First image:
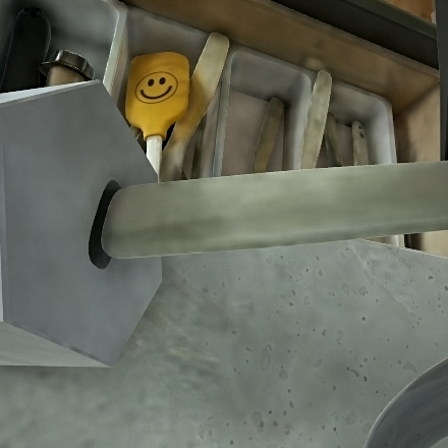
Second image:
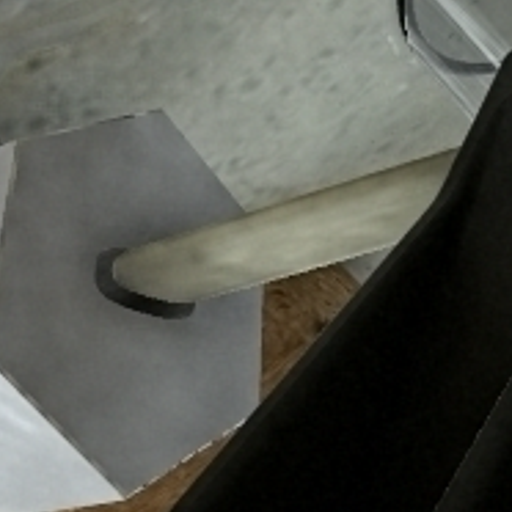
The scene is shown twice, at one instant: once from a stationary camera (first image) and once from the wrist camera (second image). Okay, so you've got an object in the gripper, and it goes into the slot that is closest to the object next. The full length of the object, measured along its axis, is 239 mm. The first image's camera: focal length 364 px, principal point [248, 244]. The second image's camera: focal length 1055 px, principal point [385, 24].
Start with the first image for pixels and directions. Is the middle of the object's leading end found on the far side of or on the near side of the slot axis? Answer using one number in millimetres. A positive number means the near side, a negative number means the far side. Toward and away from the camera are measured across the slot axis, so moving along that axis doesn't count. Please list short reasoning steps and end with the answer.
The first image: leading end at [110, 222], slot at [108, 222]
The second image: leading end at [147, 281], slot at [147, 284]
Let g be the gap along the axis, d the offset away from the first image's camera, and s the offset downward in the first image
s ≈ -0.1 mm
In the first image it looks 0.4 mm out along the axis: 0.85 g + 0.52 d = 0.4
In the second image it looks -0.4 mm across the axis (down is positive): -0.99 d - 0.16 s = -0.4
Solving: g = 0.2 mm, d = 0.4 mm
Final answer: -0.4
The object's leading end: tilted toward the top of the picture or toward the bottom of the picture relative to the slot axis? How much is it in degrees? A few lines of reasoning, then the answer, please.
Leading end at [110, 222]
50 mm back along its center line: [342, 202]
If it were straight, that would be at [342, 208]
The difference has a component of 5.9 px toward the top of the picture
At about 5.11 px/mm, that's 5.9 / 5.11 = 1.2 mm
Its tail end leans asin(1.2 / 50) = 1° that way, so its leading end points toward the bottom of the picture
Final answer: 1 degree down
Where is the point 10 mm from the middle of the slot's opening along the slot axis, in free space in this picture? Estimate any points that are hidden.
[150, 220]
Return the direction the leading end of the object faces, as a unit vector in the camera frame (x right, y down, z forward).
[-0.98, 0.07, 0.18]
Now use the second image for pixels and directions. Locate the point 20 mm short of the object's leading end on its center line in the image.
[236, 254]
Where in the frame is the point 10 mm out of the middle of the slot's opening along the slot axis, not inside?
[191, 270]
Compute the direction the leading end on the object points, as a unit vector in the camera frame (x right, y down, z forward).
[-0.79, 0.33, 0.52]
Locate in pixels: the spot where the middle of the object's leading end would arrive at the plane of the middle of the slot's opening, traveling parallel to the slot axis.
[146, 282]
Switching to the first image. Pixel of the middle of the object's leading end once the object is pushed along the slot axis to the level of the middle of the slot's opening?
[109, 222]
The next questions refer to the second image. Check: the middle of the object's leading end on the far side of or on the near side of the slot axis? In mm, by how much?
0.2 mm to the near side
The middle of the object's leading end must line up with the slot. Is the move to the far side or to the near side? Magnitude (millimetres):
0.2 mm to the far side
